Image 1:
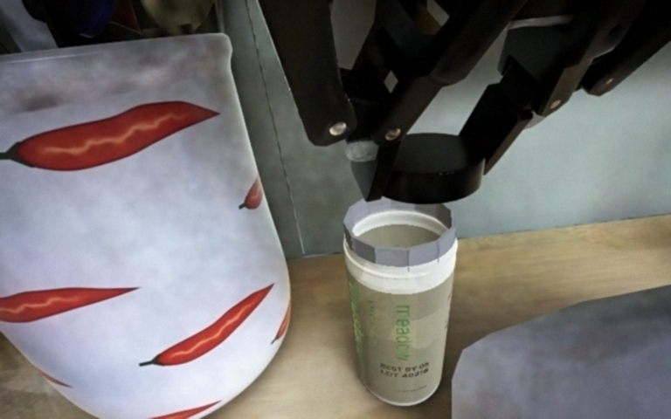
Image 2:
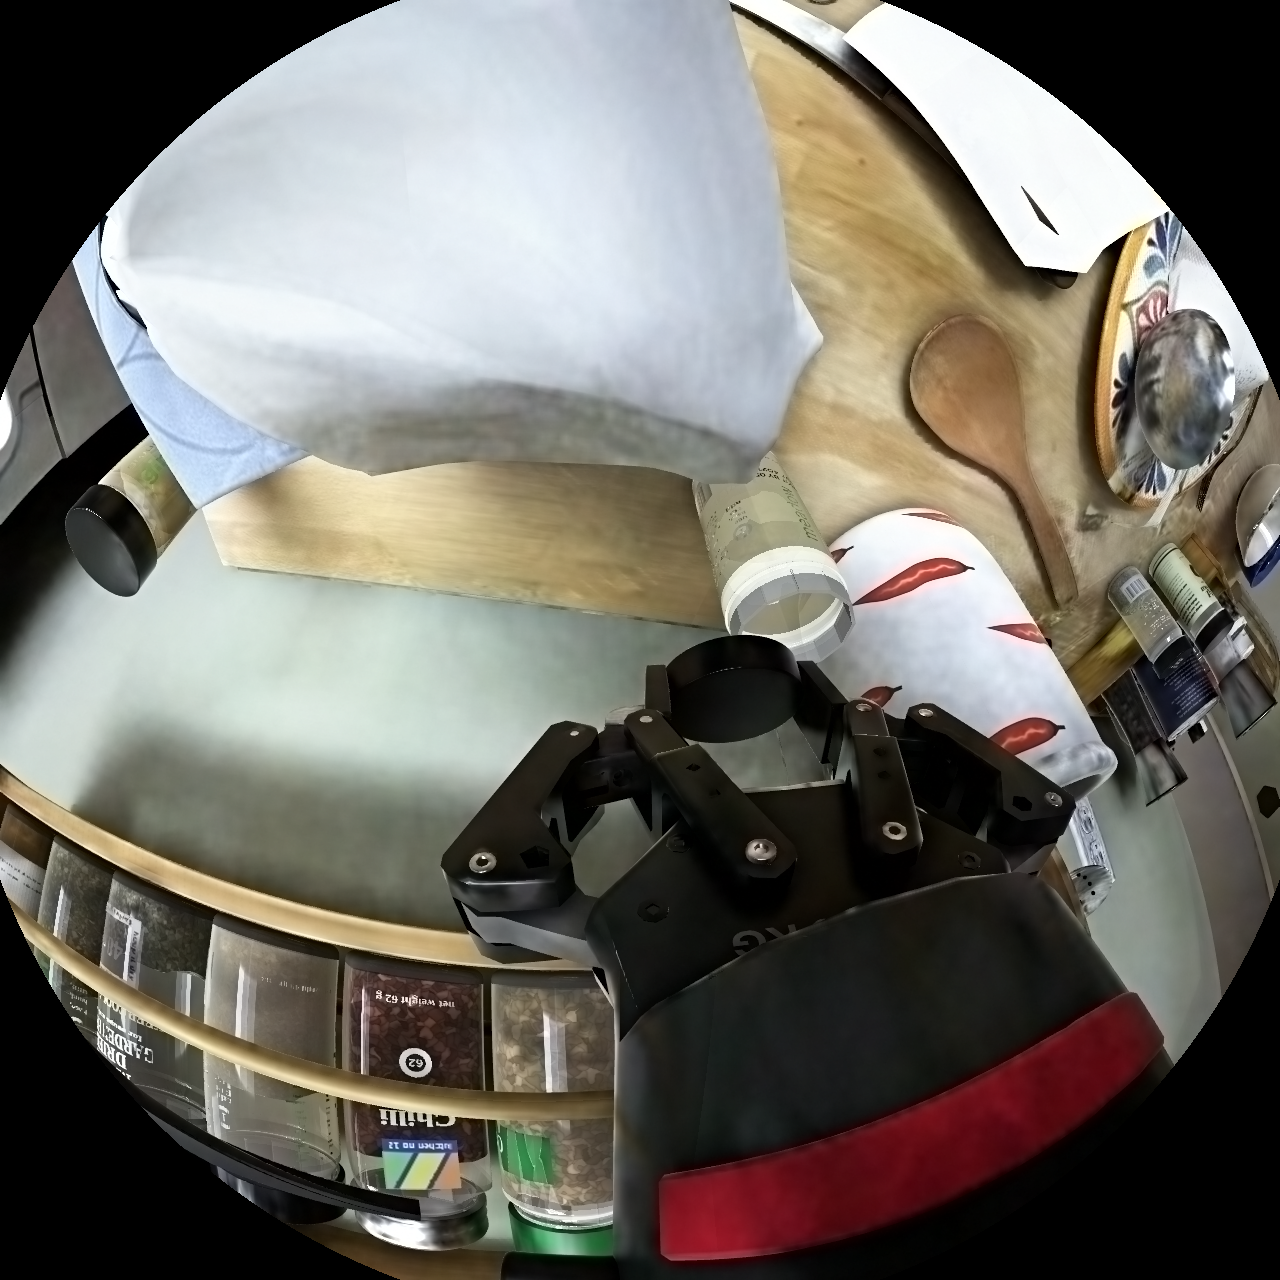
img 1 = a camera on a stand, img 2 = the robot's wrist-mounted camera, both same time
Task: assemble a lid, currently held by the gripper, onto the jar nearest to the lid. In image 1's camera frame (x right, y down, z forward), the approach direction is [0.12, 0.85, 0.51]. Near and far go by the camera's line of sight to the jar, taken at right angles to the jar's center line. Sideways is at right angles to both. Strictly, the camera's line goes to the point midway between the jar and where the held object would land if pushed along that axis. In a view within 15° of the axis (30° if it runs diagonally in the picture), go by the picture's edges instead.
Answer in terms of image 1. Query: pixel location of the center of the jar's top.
(397, 215)

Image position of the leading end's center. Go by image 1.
(422, 177)

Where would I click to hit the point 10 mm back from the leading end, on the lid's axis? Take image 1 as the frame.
(423, 156)

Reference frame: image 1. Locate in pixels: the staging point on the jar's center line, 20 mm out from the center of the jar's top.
(396, 170)

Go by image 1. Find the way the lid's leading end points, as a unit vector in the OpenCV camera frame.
[0.10, 0.85, 0.52]

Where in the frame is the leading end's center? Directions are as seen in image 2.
(729, 679)

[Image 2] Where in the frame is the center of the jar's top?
(796, 634)

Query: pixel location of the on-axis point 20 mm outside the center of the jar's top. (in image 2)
(812, 682)

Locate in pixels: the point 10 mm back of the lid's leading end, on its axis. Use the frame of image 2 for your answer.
(733, 702)

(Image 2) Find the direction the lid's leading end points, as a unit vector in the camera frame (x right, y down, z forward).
[-0.04, -0.76, 0.65]

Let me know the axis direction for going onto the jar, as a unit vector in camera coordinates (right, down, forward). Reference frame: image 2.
[-0.06, -0.77, 0.64]

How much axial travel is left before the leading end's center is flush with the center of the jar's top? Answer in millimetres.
4 mm

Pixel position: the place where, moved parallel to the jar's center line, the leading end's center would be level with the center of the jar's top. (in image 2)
(727, 670)

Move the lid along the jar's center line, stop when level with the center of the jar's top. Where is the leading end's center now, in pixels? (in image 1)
(422, 184)

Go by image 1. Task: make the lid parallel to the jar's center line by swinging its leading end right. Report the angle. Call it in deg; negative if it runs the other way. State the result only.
1

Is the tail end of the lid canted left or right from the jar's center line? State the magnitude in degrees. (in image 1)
1° right

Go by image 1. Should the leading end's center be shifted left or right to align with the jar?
Left

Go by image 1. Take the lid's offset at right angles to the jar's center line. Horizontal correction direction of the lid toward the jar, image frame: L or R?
L

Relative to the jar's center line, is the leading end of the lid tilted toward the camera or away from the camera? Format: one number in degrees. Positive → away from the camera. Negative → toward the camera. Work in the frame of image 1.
0

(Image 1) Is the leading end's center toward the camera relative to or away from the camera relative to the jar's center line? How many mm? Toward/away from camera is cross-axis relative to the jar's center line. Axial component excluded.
27 mm away

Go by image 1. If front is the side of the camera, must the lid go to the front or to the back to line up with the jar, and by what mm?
To the front, 27 mm.
